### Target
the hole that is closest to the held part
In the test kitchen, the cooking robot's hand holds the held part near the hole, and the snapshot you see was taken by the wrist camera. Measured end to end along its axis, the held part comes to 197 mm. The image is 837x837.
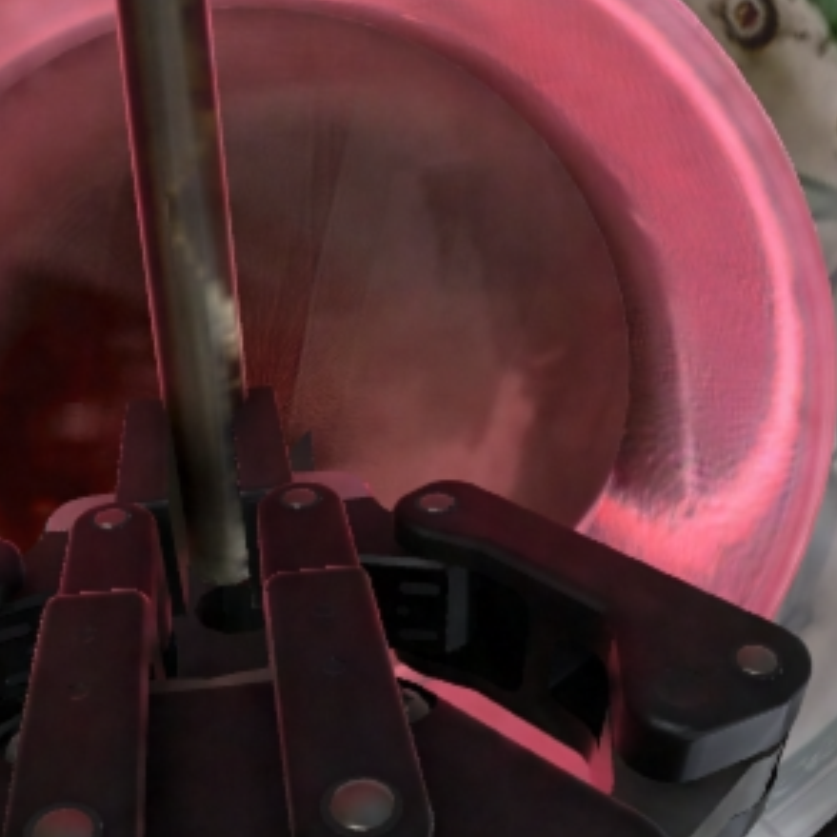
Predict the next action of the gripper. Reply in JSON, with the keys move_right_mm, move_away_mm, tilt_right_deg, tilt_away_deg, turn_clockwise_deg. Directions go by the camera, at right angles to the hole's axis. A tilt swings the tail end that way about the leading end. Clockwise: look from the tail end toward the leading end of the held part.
{"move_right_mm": 1.8, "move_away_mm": -1.5, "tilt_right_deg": 2, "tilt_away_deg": -3, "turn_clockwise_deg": 0}

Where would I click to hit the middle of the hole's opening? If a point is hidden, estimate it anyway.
(238, 607)

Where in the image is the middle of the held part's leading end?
(226, 577)

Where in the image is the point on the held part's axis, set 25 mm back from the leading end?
(212, 460)

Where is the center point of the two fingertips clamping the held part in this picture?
(207, 449)

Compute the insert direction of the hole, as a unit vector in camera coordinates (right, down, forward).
[0.06, 0.91, 0.41]

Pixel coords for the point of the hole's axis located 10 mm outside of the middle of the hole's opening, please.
(234, 565)

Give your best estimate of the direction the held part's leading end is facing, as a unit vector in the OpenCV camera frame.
[0.09, 0.93, 0.37]

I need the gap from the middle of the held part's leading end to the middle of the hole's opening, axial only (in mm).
6.2

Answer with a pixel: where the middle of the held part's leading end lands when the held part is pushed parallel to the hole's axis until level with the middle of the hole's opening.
(228, 603)

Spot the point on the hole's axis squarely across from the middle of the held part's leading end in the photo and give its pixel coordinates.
(235, 581)

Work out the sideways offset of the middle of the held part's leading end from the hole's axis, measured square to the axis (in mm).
2.4
